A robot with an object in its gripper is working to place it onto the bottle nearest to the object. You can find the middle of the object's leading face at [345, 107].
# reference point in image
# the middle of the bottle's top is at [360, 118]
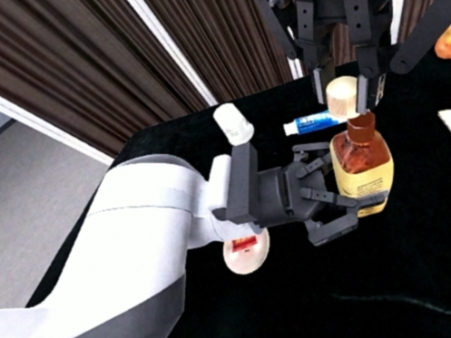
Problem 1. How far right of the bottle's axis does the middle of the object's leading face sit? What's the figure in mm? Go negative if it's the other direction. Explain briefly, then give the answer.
Bottom at [345, 107], bottle at [360, 118]
Gap along the axis ≈ 3.8 mm
Pushed straight on, it lands at [345, 110]
Its miss has a component of 14.6 px left
Scale that way ≈ 1.17 px/mm
Offset = 14.6 / 1.17 = 12.5 mm
Final answer: -12.5

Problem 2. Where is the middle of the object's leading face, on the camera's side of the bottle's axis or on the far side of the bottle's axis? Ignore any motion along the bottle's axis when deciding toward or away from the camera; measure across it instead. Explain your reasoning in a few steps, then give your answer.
Bottom at [345, 107], bottle at [360, 118]
Gap along the axis ≈ 3.8 mm
Pushed straight on, it lands at [345, 110]
Its miss has a component of 8.4 px away from the camera
Scale that way ≈ 0.8 px/mm
Offset = 8.4 / 0.8 = 10.5 mm
Final answer: far side
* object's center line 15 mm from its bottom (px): [344, 95]
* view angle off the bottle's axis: 41°
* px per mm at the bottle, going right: 1.2
